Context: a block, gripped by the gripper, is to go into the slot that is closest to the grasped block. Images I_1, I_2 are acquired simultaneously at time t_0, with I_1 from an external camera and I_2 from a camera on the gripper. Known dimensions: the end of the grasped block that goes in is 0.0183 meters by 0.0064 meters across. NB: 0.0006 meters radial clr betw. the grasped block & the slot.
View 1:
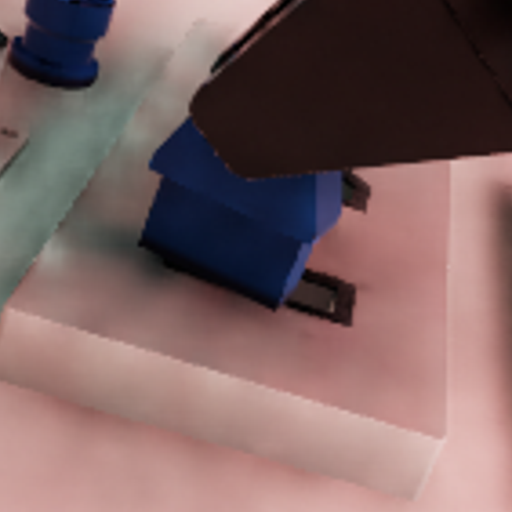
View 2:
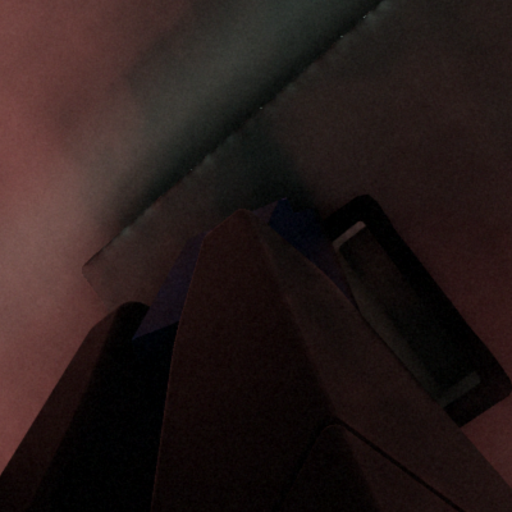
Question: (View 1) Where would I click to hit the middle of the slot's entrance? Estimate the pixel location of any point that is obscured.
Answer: [261, 275]
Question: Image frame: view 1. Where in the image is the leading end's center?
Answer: [217, 269]
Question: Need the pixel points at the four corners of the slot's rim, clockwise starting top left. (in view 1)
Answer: [189, 237], [338, 286], [333, 313], [178, 263]
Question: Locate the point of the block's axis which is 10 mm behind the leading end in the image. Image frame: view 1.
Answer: [244, 199]
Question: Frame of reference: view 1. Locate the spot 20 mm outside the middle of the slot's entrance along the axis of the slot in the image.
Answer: [313, 136]
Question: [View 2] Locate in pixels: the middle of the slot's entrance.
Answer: [391, 321]
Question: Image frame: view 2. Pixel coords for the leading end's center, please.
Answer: [324, 304]
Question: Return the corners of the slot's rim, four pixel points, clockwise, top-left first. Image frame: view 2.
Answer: [302, 263], [361, 217], [484, 382], [421, 424]
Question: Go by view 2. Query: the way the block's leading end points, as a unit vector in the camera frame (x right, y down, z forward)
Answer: [0.27, -0.18, 0.94]
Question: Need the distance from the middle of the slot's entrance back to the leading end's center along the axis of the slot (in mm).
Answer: 1
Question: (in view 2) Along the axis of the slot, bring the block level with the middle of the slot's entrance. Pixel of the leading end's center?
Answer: [327, 302]
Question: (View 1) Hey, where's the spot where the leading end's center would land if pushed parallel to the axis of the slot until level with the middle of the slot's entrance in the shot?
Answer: [214, 277]
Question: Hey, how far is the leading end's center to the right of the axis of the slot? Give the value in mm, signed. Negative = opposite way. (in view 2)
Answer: -7
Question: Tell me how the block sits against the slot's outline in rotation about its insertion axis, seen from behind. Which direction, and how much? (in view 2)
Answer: Clockwise, 15 degrees
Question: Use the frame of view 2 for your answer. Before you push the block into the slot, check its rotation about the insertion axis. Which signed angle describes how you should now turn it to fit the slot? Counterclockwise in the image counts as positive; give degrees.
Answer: +15°
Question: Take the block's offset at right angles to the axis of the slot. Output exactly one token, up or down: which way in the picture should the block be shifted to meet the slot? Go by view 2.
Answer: down
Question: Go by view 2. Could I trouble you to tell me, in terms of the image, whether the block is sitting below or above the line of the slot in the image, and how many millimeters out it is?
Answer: Above, 1 mm
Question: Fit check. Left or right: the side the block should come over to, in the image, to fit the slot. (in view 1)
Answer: Right
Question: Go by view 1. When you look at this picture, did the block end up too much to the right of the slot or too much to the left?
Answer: left
